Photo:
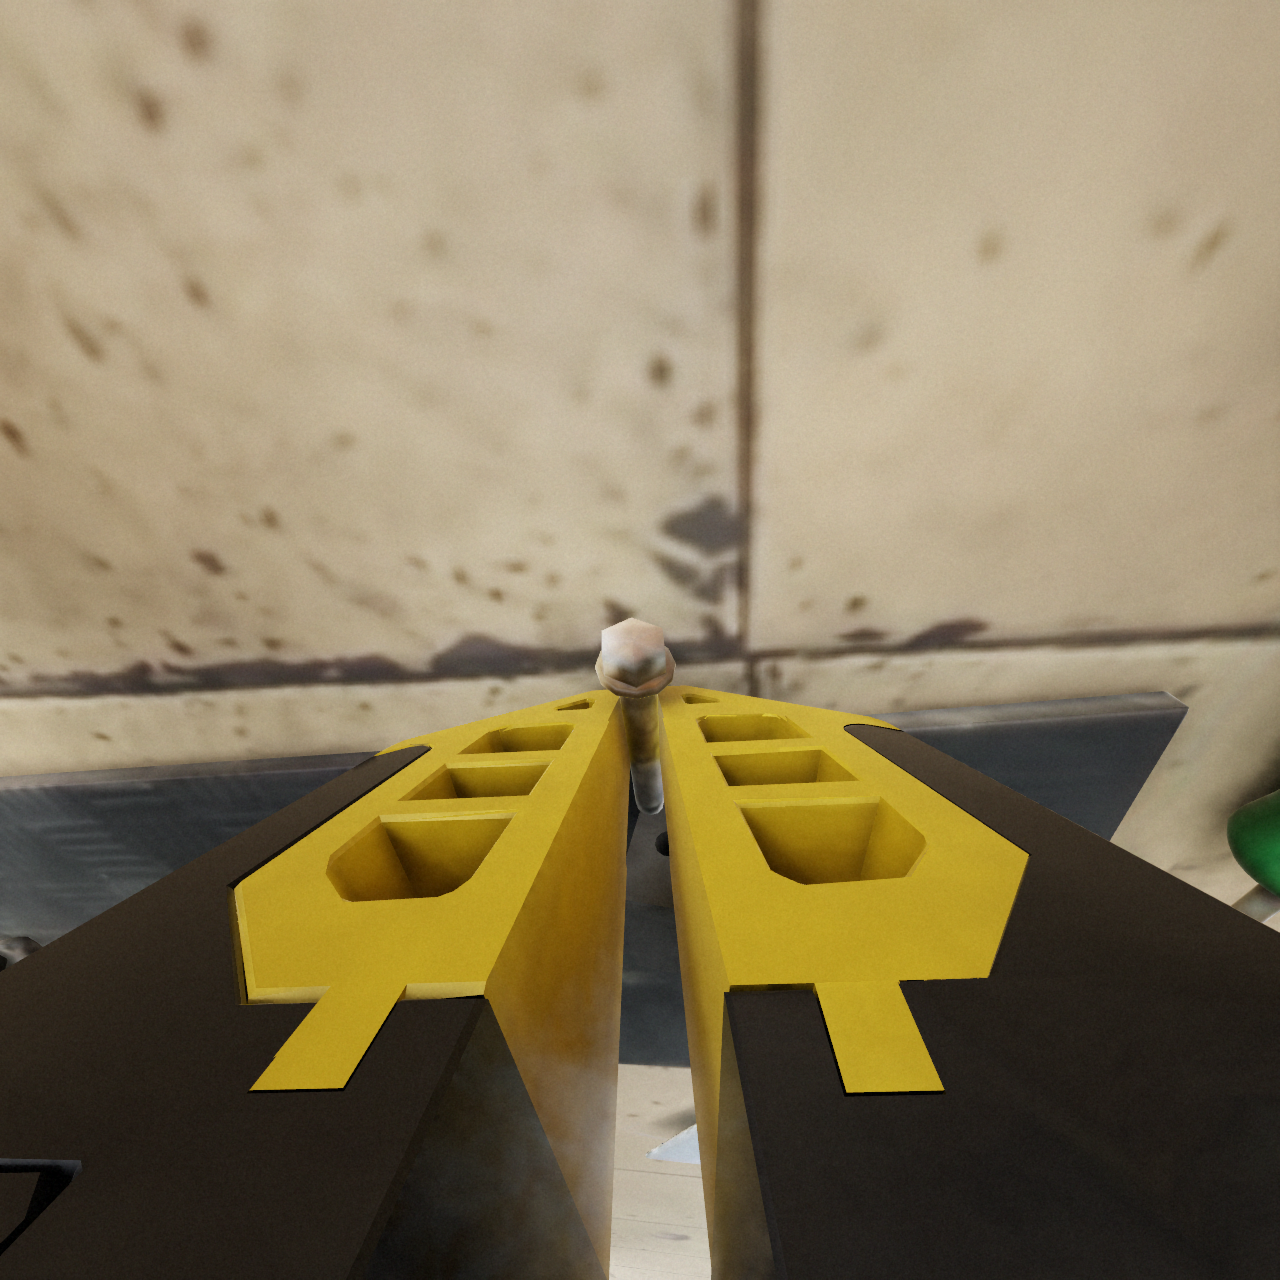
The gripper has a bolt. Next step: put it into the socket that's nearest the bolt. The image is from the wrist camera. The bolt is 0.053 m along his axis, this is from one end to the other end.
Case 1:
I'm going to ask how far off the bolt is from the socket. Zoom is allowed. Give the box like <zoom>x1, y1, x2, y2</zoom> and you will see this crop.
<zoom>500, 650, 750, 900</zoom>
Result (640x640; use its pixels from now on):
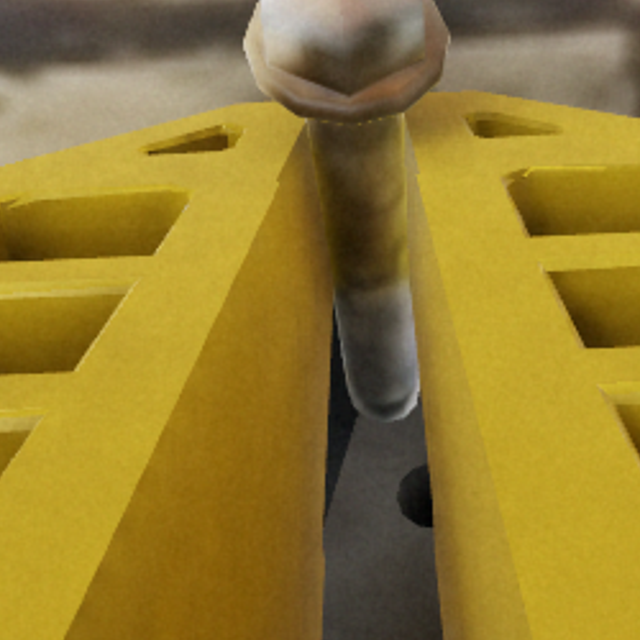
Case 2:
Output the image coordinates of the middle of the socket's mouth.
[434, 494]
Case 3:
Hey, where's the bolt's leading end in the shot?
[383, 388]
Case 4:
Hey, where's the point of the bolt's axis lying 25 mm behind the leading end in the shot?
[367, 241]
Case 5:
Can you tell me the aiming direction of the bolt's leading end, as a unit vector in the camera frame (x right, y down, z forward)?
[0.06, 0.68, 0.73]
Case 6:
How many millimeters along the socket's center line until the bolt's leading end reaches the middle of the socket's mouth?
12 mm
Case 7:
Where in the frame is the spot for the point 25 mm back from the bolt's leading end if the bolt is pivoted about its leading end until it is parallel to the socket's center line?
[332, 172]
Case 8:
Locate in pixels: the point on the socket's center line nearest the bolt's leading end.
[416, 410]
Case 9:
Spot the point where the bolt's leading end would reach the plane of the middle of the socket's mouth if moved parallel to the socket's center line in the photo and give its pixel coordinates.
[403, 472]
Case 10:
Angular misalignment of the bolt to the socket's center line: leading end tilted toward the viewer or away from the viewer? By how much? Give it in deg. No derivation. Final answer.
16° away
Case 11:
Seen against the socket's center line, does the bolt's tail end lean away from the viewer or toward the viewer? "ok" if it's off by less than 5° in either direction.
Toward
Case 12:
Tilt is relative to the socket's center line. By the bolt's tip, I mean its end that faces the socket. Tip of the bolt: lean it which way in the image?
Right
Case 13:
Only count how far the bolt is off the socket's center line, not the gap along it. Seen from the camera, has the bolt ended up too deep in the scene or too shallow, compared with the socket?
Too deep
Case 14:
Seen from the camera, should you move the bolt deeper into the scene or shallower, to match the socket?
Shallower
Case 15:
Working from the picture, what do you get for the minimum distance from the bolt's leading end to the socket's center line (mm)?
4
